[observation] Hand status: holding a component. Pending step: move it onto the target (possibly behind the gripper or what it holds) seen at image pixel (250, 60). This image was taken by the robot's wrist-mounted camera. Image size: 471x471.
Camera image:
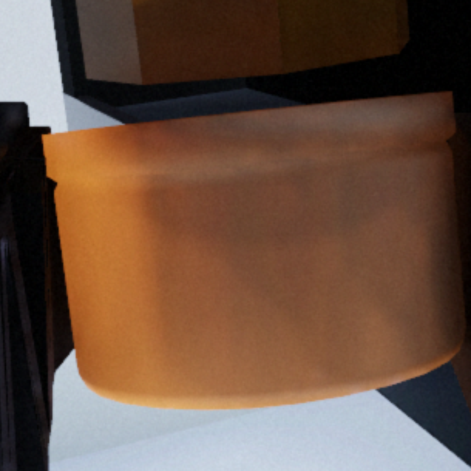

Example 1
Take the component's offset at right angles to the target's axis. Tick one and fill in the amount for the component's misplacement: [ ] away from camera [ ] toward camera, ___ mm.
Toward camera, 2.8 mm
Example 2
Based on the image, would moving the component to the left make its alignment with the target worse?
Yes
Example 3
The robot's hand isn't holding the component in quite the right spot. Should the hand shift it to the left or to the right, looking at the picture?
It should shift it to the right.
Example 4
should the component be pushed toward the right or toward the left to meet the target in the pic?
toward the right
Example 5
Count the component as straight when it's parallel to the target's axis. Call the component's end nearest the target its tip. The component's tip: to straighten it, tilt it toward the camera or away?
Toward, by 10°.
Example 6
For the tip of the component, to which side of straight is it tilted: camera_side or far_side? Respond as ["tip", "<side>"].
["tip", "far_side"]
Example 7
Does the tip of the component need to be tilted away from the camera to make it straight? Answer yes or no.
no
